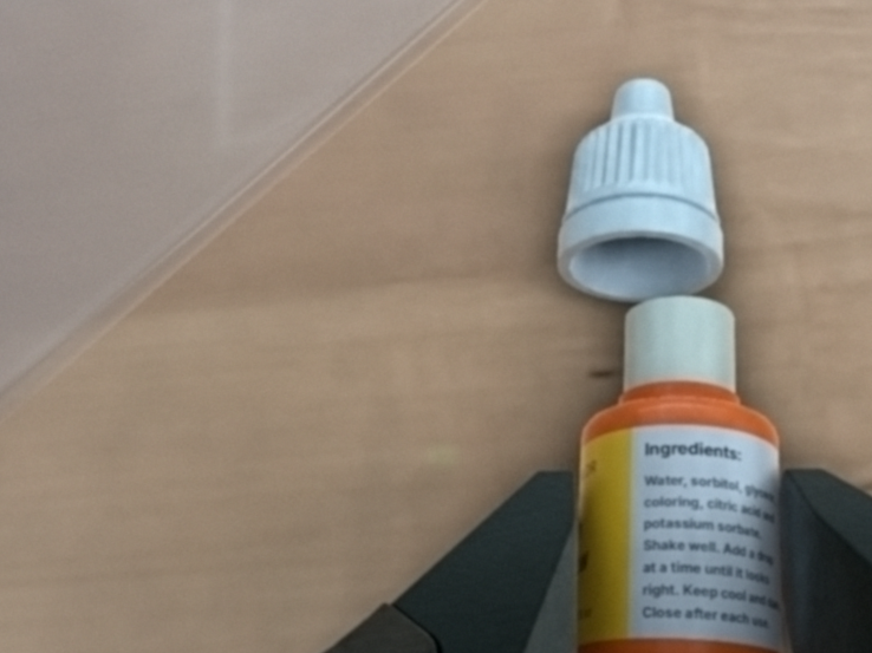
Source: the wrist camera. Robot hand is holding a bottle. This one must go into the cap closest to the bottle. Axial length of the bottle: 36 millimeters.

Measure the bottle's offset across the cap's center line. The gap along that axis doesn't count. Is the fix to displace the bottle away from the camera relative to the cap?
Yes

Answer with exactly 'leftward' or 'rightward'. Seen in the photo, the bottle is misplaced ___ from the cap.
rightward
